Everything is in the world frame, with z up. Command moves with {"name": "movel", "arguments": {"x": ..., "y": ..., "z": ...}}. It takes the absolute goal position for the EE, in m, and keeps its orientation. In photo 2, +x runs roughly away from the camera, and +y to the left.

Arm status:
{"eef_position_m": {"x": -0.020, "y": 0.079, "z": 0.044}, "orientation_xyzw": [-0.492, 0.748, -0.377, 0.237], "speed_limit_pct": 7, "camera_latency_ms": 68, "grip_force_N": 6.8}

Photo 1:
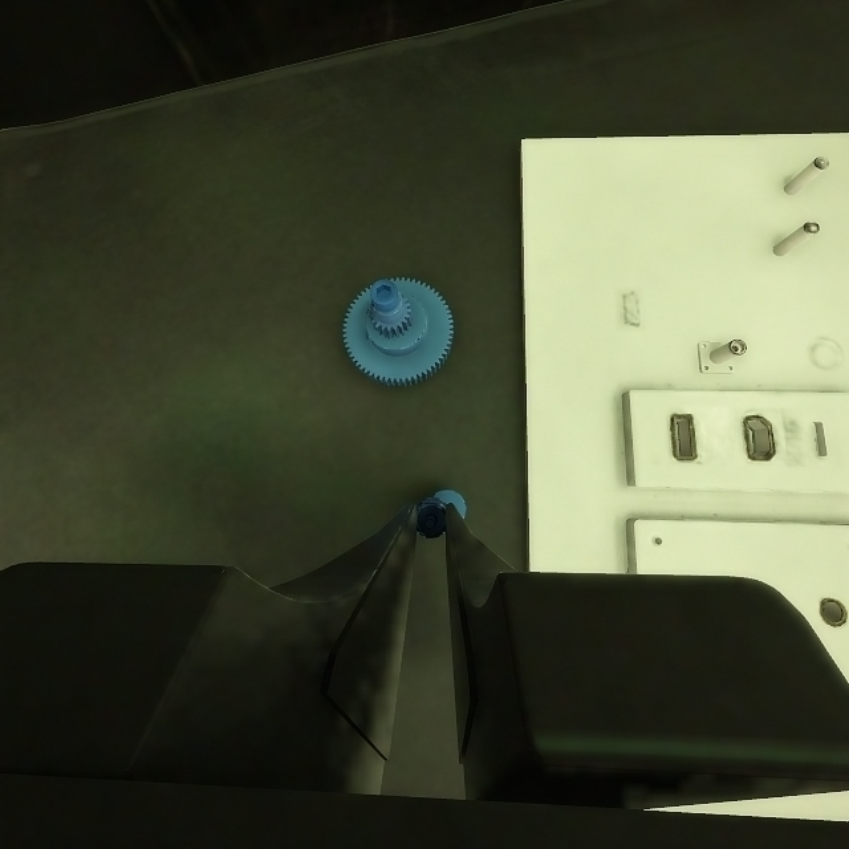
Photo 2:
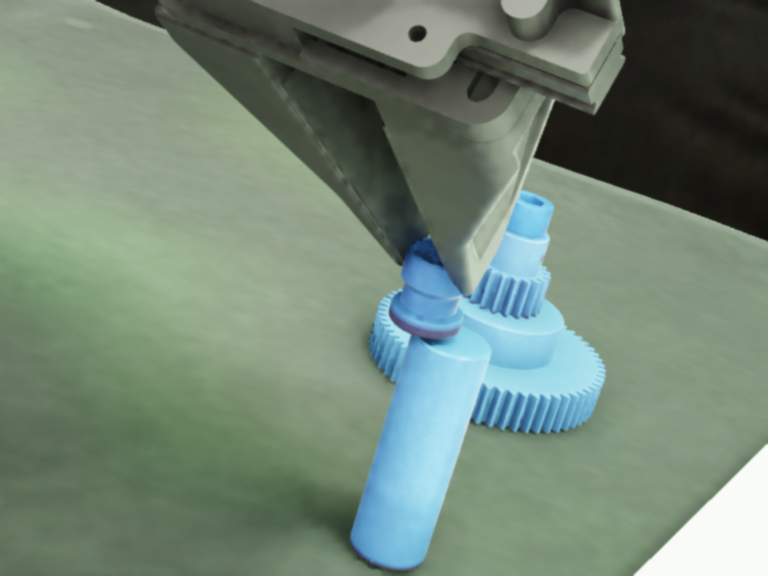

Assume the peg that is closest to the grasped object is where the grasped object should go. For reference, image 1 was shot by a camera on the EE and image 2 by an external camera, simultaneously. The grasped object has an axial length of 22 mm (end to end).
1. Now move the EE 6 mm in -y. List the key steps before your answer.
Now at {"x": -0.020, "y": 0.079, "z": 0.044}
Move by {"x": 0.000, "y": -0.006, "z": 0.000}
x: -0.020 + 0.000 = -0.020
y: 0.079 - 0.006 = 0.073
z: 0.044 + 0.000 = 0.044
So: {"name": "movel", "arguments": {"x": -0.020, "y": 0.073, "z": 0.044}}

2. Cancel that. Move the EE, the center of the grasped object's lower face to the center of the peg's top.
{"name": "movel", "arguments": {"x": -0.020, "y": 0.073, "z": 0.042}}
